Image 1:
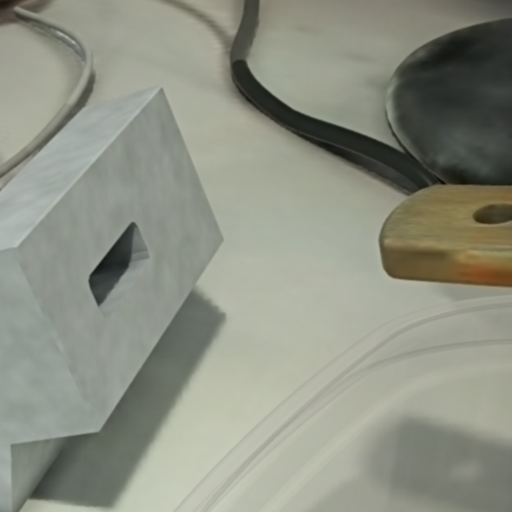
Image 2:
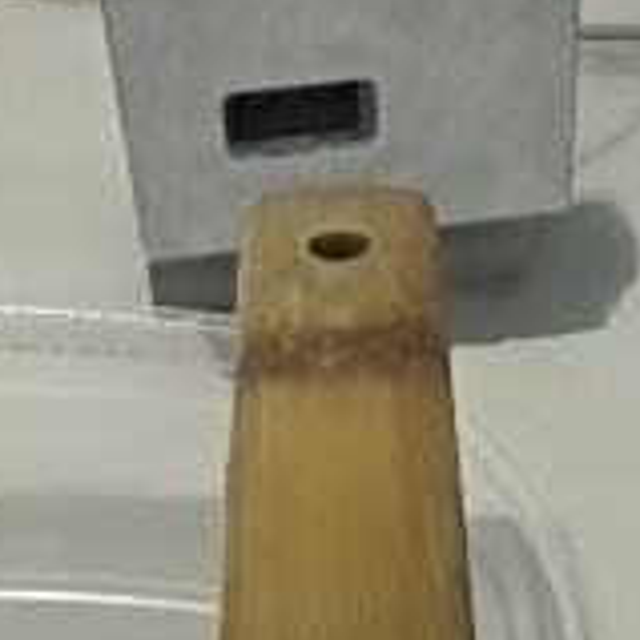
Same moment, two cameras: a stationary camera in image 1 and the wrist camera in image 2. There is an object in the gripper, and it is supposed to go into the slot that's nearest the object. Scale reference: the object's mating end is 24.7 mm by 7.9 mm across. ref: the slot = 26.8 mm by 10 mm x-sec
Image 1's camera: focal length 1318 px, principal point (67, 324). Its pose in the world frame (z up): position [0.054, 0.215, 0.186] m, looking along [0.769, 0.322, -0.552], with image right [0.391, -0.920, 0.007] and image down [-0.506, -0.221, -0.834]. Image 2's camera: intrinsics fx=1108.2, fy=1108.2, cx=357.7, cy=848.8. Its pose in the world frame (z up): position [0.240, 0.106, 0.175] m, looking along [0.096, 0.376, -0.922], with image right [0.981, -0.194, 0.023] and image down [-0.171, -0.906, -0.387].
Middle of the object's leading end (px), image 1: (390, 229)
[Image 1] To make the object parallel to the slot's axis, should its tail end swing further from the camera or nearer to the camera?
Further
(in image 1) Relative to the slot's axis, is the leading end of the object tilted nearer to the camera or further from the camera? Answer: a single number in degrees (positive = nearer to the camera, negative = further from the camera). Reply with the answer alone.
-5
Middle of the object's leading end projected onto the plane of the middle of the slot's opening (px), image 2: (281, 136)
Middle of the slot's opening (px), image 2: (301, 120)
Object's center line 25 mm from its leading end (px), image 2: (339, 302)
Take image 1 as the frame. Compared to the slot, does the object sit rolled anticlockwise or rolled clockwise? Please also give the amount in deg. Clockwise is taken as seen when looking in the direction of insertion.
1° clockwise
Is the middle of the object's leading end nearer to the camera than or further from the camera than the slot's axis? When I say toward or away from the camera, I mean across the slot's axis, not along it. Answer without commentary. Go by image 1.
Nearer
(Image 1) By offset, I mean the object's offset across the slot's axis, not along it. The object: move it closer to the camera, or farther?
Farther
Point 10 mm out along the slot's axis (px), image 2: (310, 130)
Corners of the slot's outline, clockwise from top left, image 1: (134, 218), (151, 259), (105, 322), (86, 279)
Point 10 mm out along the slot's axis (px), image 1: (163, 259)
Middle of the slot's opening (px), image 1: (120, 269)
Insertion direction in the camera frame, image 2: [-0.19, -0.65, 0.74]
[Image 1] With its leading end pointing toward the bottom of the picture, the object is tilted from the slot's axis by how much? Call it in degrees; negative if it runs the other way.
-14
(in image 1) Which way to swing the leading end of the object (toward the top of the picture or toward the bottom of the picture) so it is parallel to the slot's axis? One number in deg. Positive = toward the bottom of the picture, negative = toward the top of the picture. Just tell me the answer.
14
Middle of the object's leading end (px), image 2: (338, 209)
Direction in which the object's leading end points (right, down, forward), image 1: [-0.81, -0.10, 0.58]
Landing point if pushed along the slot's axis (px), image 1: (117, 286)
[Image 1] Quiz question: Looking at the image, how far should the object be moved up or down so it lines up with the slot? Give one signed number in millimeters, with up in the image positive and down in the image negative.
+3.3 mm
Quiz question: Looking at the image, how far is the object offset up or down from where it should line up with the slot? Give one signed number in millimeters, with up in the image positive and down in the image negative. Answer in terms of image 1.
-3.3 mm
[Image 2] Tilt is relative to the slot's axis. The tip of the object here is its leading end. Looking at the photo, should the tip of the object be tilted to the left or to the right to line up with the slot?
To the left.
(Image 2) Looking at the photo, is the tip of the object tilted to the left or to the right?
To the right.
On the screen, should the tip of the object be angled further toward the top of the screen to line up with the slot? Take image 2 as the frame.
No
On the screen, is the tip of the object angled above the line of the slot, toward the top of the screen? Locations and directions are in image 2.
Yes
